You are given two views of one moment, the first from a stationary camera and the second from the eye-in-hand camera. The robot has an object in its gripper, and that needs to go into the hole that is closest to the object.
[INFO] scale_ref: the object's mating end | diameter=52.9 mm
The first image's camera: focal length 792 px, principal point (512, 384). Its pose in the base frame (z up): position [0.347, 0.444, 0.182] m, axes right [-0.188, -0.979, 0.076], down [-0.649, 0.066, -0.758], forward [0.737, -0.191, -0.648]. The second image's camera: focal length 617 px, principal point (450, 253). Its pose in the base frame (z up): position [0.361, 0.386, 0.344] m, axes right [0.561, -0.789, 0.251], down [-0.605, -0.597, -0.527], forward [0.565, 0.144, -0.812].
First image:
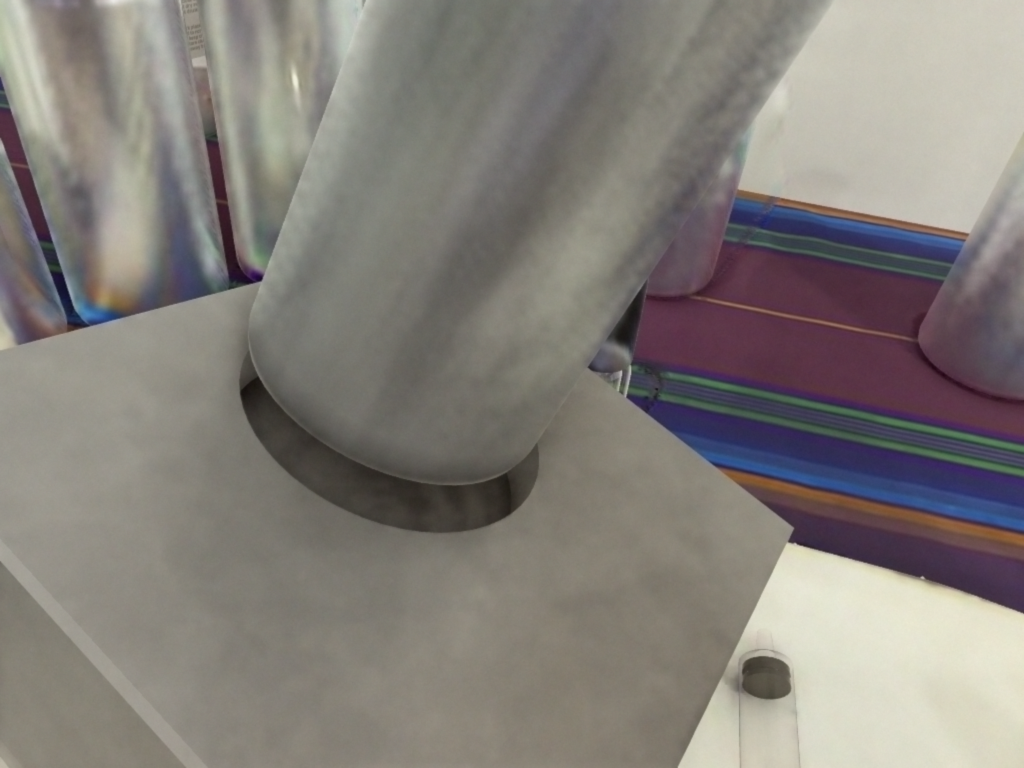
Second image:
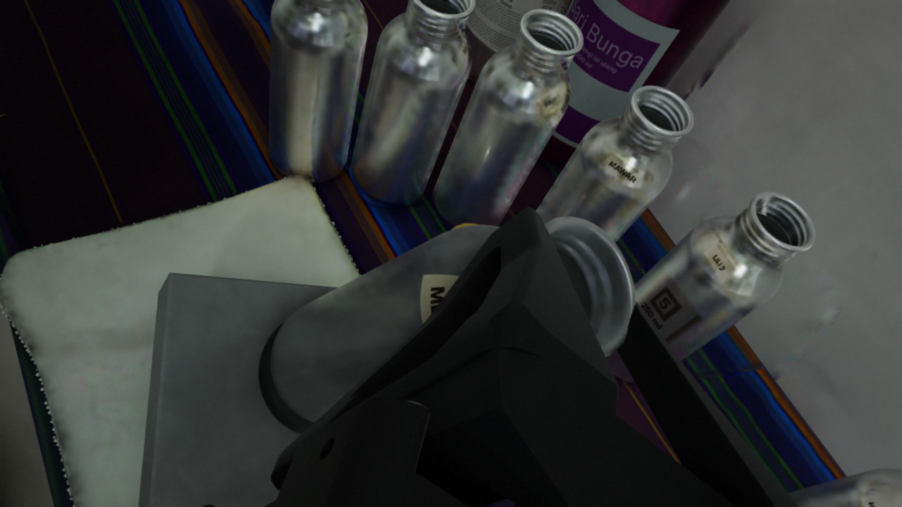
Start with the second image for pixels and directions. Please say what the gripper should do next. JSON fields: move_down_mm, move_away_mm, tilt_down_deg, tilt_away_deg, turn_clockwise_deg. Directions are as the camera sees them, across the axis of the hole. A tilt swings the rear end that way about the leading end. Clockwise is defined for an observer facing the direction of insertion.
{"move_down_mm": 2.9, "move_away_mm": -3.5, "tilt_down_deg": -2, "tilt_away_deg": -2, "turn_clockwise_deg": 0}
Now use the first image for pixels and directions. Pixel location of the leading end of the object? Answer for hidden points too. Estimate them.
(398, 375)
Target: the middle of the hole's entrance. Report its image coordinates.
(399, 409)
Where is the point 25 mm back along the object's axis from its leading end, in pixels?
(457, 259)
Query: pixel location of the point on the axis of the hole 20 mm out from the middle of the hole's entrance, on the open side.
(442, 319)
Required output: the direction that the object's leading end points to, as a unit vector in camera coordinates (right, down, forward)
[-0.45, 0.73, 0.51]
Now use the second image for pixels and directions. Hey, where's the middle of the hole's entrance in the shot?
(322, 371)
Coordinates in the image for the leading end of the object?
(330, 361)
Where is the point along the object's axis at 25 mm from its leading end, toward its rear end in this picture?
(354, 354)
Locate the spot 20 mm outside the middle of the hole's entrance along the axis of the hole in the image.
(339, 365)
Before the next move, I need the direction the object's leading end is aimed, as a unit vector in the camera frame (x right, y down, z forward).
[-0.55, 0.26, 0.80]
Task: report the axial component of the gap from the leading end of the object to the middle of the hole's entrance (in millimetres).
3.6
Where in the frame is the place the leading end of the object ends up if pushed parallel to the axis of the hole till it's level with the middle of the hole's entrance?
(327, 362)
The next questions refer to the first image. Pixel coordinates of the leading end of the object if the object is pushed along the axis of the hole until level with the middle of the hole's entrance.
(391, 391)
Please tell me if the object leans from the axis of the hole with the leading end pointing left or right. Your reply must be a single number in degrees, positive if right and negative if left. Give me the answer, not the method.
-1.9
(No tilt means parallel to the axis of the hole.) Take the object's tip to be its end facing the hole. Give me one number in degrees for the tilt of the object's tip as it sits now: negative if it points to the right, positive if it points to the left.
+1.9°
